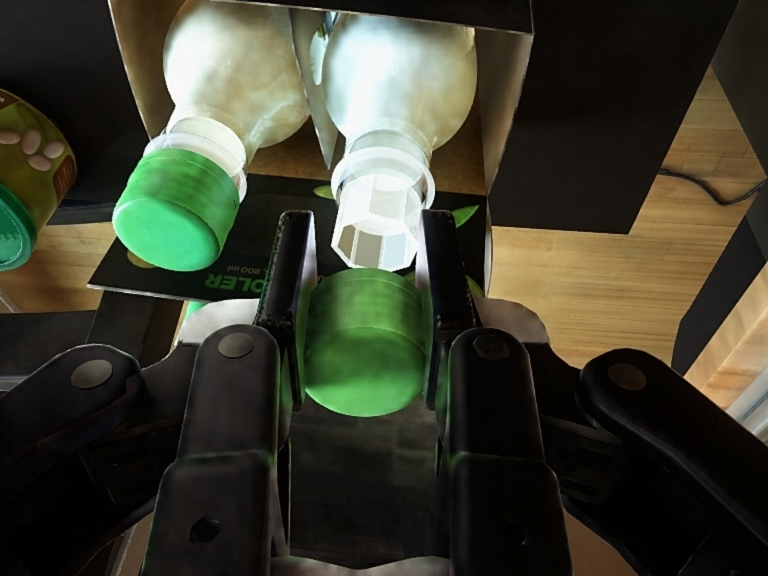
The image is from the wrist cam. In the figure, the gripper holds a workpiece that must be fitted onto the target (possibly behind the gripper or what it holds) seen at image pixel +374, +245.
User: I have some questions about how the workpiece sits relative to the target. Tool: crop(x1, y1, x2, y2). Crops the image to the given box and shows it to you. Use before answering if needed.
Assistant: crop(220, 180, 500, 460)
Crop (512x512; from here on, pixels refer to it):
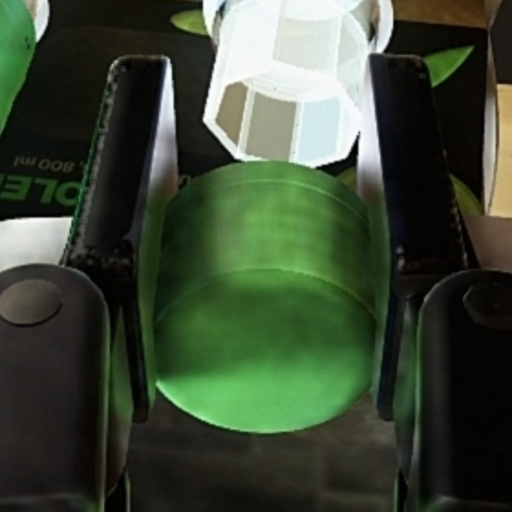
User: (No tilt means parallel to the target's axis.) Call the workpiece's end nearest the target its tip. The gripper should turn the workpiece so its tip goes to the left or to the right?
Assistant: So the tip goes to the right.
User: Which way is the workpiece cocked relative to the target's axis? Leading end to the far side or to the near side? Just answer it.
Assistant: far side
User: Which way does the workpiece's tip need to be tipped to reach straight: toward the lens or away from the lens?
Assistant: Toward the lens, by 13°.
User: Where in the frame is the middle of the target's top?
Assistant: [283, 120]
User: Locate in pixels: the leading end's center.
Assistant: [267, 248]
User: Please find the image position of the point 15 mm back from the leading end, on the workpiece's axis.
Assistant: [265, 344]
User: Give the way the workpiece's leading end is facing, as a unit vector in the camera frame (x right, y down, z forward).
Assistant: [-0.01, -0.63, 0.77]
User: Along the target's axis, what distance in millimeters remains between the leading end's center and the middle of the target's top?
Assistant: 20 mm
